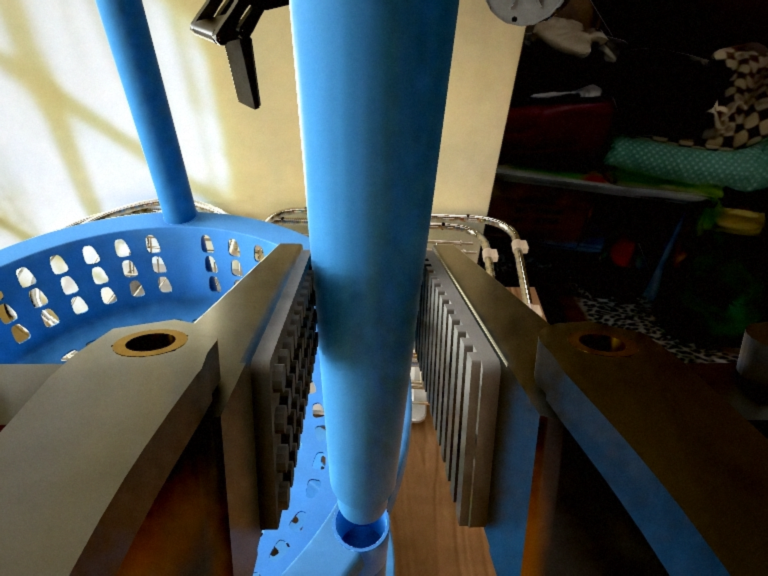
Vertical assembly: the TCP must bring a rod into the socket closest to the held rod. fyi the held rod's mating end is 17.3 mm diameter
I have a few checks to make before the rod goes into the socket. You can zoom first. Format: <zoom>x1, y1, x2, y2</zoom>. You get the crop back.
<zoom>250, 306, 520, 576</zoom>
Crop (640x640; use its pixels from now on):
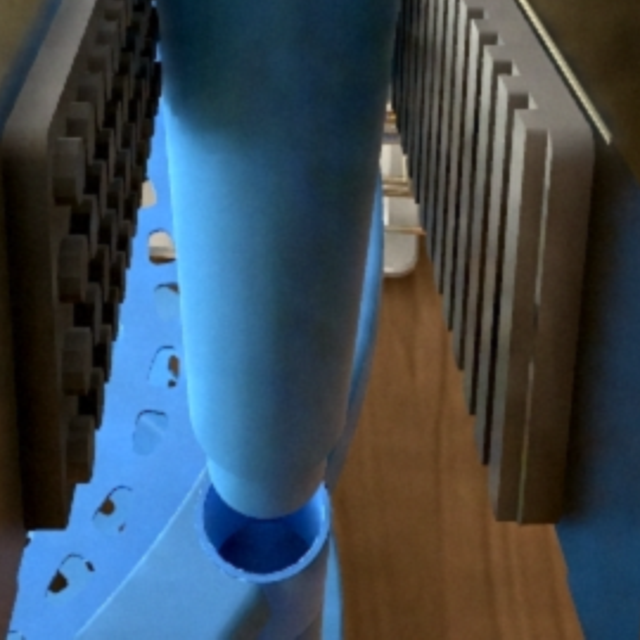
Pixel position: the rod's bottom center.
(267, 459)
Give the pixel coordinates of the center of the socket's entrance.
(263, 512)
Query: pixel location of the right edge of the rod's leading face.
(326, 457)
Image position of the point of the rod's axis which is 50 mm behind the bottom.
(271, 284)
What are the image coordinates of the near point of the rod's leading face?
(268, 520)
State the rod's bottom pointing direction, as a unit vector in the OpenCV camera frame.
[-0.04, 0.70, 0.72]
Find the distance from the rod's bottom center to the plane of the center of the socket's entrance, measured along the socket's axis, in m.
0.0305 m
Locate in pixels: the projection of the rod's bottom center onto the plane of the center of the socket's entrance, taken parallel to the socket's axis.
(268, 547)
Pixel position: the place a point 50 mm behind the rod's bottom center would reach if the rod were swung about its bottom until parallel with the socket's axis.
(265, 262)
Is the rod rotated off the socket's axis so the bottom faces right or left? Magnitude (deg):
left, 1°
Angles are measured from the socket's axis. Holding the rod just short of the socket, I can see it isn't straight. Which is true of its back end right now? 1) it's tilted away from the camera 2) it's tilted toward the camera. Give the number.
2
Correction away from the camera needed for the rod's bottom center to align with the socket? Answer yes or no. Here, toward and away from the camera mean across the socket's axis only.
yes
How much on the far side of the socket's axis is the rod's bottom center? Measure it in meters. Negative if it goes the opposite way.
-0.0057
